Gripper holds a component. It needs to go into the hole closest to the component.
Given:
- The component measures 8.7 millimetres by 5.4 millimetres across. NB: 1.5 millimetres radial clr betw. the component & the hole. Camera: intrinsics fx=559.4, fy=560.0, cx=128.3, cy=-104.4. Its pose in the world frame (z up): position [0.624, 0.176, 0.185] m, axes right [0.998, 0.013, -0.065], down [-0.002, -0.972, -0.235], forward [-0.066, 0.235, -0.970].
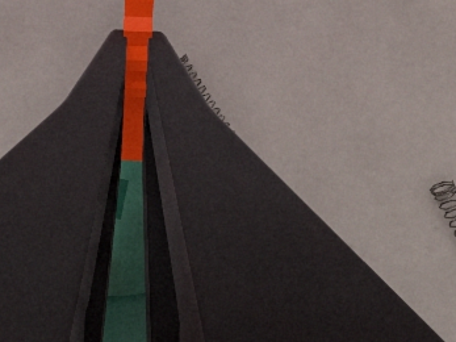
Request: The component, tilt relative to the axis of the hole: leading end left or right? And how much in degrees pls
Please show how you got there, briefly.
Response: Leading end at (130, 157)
30 mm back along its center line: (137, 39)
If it were straight, that would be at (151, 31)
The difference has a component of 12.8 px left
At about 5.11 px/mm, that's 12.8 / 5.11 = 2.5 mm
Its back end leans asin(2.5 / 30) = 5° that way, so its leading end points right
So: right, 5 degrees
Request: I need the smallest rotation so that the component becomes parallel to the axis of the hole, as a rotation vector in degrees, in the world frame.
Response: [-7, 3, -4]
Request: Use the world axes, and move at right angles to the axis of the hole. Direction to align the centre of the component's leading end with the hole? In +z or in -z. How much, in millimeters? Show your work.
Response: Move right ≈ -3.8 mm, along [0.99, -0.15, -0.04]
Move away from the camera ≈ 3.8 mm, along [0.04, 0.47, -0.88]
z: -3.8 × -0.04 + 3.8 × -0.88 = -3.2 mm
So: -z, 3.2 mm
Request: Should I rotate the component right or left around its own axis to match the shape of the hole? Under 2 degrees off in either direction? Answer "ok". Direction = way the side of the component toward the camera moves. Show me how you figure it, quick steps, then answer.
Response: Across its leading end, its midline runs from (118, 156) to (143, 157)
Matched to the hole, that would run from (118, 155) to (143, 159)
So it's rolled about 8° right
So: left
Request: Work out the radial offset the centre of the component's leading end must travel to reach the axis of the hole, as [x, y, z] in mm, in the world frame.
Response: [-3.7, 2.4, -3.2]
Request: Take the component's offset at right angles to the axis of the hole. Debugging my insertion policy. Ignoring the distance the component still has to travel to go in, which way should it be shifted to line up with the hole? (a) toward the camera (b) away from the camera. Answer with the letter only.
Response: b
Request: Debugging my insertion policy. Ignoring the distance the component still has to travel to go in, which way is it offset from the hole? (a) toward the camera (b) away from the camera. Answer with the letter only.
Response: a
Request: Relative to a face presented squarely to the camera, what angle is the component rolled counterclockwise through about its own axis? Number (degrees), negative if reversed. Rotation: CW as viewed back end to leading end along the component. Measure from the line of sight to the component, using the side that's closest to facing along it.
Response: 2
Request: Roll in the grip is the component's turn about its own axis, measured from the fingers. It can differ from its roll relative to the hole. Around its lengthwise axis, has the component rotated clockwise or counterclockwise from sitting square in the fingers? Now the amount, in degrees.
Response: counterclockwise, 1 degree
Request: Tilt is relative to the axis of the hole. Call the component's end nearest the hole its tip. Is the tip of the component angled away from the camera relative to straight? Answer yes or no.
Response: yes
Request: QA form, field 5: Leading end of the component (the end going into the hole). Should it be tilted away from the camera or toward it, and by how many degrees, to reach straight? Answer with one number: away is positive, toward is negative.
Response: -7°
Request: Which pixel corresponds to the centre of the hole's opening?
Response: (106, 195)
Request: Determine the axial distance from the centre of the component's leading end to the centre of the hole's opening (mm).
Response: 14.3 mm
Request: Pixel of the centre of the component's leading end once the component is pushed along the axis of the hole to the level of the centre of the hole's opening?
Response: (121, 211)
